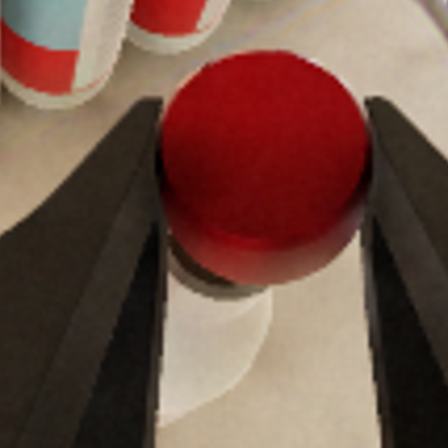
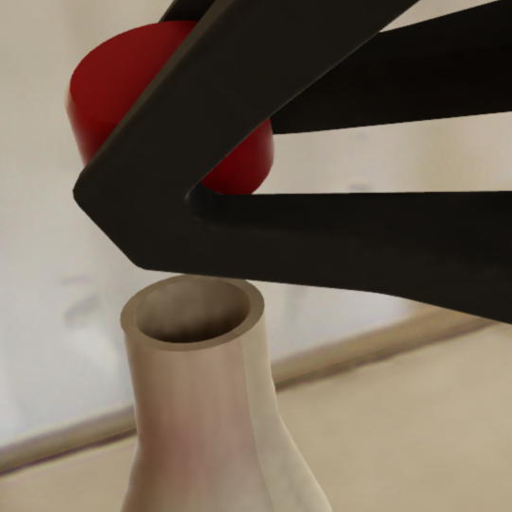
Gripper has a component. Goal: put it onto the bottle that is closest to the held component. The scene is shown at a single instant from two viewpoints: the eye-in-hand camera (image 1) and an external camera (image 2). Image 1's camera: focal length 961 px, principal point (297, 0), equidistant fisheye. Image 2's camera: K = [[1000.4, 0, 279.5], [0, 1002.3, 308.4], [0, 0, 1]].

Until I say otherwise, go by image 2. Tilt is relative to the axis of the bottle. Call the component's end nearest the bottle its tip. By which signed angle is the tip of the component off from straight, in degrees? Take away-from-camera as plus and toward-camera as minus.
+14°
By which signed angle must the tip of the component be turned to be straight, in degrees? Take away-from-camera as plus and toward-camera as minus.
-14°
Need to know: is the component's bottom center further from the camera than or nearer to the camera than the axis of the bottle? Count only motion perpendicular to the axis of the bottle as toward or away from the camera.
Nearer
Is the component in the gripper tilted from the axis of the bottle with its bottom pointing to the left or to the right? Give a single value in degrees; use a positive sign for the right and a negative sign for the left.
5
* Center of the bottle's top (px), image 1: (224, 229)
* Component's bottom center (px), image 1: (264, 186)
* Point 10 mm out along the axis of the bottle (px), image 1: (240, 208)
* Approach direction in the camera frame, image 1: [-0.28, 0.49, 0.82]
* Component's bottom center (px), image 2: (181, 161)
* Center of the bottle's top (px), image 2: (192, 309)
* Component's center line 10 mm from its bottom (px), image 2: (166, 99)
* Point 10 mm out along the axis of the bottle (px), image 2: (183, 249)
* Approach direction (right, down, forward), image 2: [0.07, 0.84, 0.54]
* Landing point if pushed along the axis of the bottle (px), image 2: (202, 310)
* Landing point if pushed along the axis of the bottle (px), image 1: (223, 239)
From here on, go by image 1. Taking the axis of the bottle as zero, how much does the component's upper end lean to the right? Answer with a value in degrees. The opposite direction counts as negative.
-15
